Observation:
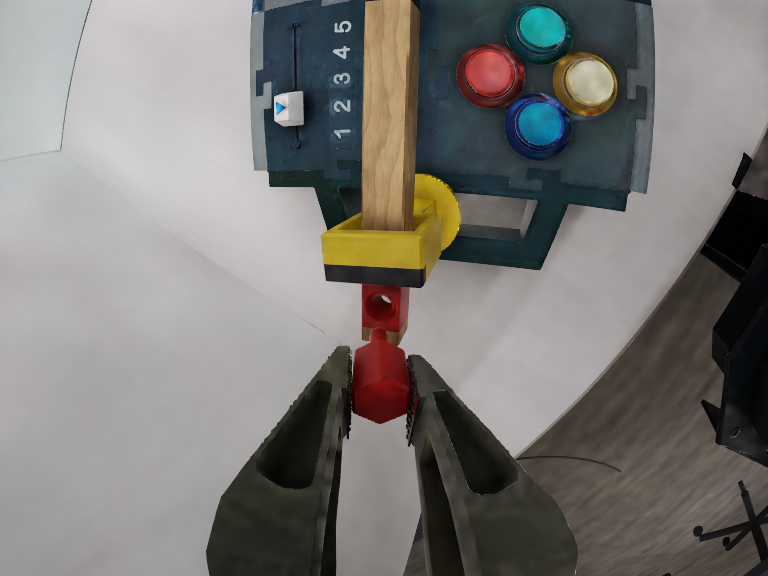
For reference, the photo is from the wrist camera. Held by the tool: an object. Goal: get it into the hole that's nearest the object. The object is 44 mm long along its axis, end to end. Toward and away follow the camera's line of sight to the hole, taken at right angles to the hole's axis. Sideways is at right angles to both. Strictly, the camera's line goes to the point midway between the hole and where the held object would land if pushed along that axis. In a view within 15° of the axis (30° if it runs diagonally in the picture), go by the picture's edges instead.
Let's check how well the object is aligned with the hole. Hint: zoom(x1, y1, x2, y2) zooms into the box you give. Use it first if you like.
zoom(290, 240, 420, 370)
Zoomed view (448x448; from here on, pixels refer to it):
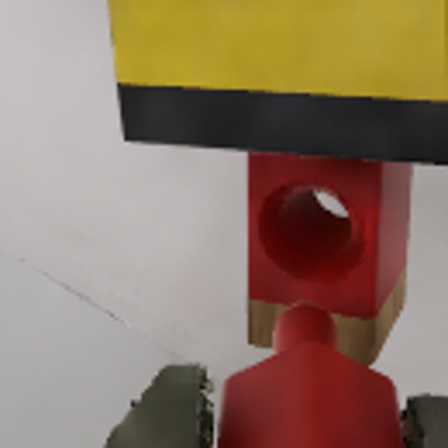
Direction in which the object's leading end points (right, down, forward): [-0.03, -0.38, 0.92]
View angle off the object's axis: 29 degrees
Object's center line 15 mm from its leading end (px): (307, 380)

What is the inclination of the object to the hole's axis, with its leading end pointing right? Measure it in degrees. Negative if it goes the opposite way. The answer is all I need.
-16

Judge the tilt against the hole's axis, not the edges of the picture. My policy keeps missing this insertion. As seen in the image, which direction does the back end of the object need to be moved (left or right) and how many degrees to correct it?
Left, 16 degrees
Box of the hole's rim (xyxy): [262, 186, 358, 278]
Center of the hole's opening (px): (310, 232)
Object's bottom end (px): (304, 310)

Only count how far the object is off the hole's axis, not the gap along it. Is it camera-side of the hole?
No.

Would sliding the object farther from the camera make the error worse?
Yes

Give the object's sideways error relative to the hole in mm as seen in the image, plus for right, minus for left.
+5 mm

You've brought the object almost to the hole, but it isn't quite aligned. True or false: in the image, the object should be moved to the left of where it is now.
True
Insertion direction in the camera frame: [0.30, -0.38, 0.88]
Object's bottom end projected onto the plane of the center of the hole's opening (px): (314, 296)
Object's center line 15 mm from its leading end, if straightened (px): (259, 379)

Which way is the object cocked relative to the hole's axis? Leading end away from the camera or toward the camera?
Away

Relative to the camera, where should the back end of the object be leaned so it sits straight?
Away from the camera
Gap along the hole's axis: 3 mm
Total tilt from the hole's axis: 19 degrees
